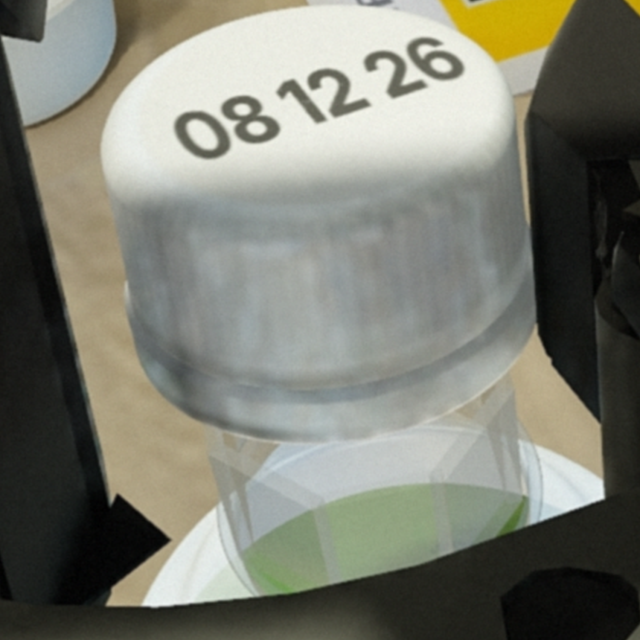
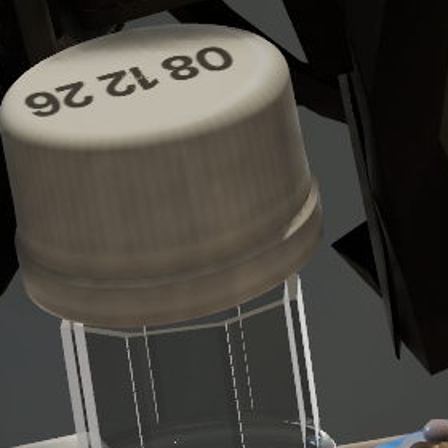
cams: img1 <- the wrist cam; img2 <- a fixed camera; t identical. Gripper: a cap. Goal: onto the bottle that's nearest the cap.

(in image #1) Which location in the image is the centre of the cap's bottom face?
(340, 319)
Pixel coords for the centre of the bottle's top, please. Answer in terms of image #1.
(352, 370)
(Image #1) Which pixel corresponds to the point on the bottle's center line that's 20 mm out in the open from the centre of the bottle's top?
(321, 207)
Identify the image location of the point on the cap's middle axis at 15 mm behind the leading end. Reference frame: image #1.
(316, 167)
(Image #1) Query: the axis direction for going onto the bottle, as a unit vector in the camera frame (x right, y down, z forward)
[0.04, 0.63, 0.77]
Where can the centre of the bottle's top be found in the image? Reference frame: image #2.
(180, 300)
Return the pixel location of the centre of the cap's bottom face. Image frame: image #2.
(174, 260)
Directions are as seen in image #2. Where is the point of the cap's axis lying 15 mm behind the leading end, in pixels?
(149, 131)
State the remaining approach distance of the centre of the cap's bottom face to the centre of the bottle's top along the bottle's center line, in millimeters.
5 mm
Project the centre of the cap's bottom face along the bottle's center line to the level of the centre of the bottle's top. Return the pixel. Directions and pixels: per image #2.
(181, 304)
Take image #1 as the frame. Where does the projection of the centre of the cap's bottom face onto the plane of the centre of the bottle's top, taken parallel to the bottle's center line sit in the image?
(347, 355)
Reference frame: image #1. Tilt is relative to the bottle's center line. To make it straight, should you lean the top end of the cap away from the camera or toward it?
toward
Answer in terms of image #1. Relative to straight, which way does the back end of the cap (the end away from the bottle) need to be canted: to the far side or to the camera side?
Camera side
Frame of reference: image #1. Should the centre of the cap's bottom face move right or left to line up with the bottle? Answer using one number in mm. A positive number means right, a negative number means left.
0
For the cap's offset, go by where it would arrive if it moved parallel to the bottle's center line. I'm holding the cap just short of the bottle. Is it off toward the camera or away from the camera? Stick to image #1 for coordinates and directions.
It's off away from the camera.
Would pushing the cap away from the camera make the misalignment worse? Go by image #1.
Yes
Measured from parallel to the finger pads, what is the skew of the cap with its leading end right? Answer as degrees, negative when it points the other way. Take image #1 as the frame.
0
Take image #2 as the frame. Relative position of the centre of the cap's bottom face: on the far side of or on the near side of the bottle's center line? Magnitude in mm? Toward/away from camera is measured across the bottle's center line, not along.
Near side, 2 mm
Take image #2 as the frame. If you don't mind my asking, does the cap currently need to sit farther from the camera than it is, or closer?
farther
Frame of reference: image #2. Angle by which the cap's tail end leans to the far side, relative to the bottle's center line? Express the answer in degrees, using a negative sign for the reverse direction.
-11
